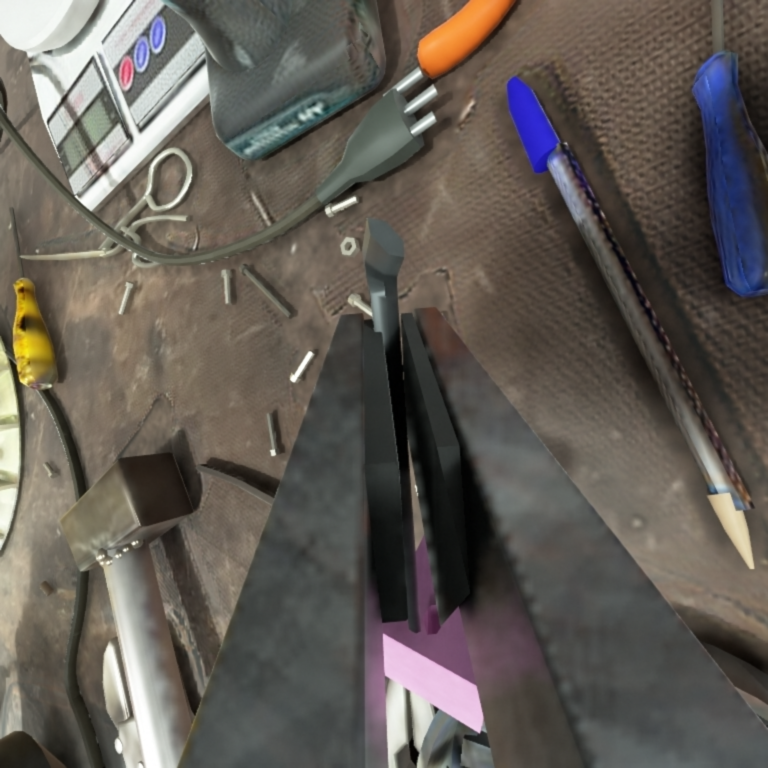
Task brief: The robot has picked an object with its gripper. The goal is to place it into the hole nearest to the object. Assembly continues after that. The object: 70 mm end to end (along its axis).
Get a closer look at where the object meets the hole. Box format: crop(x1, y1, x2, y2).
crop(310, 510, 530, 730)
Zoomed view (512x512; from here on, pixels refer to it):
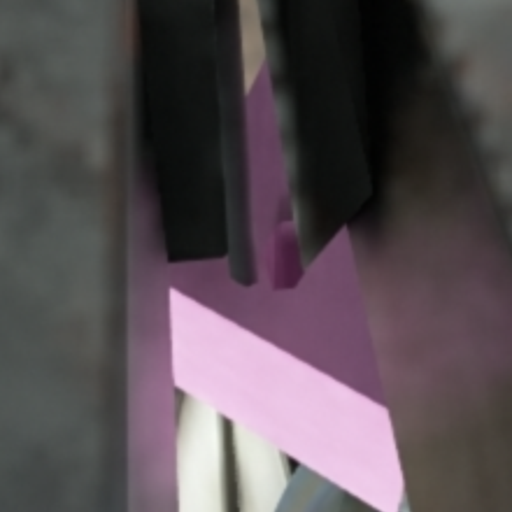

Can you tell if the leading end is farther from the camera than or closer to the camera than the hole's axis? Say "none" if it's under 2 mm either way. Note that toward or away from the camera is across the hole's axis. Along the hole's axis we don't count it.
closer

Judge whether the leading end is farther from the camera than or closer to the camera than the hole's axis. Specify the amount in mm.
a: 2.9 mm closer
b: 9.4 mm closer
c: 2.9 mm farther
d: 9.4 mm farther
a

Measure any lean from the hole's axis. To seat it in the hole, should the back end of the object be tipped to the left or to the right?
right

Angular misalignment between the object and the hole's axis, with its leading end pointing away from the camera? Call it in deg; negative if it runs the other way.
-25

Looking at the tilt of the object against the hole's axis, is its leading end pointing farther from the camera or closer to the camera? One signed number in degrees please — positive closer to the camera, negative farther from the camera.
25

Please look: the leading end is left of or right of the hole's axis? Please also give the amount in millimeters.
3.2 mm left
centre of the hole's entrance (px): [287, 252]
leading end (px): [250, 285]
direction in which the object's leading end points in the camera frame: [0.11, 0.98, 0.19]
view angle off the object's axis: 47°
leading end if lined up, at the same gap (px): [287, 247]
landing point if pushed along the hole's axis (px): [251, 290]
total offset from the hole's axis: 4.3 mm
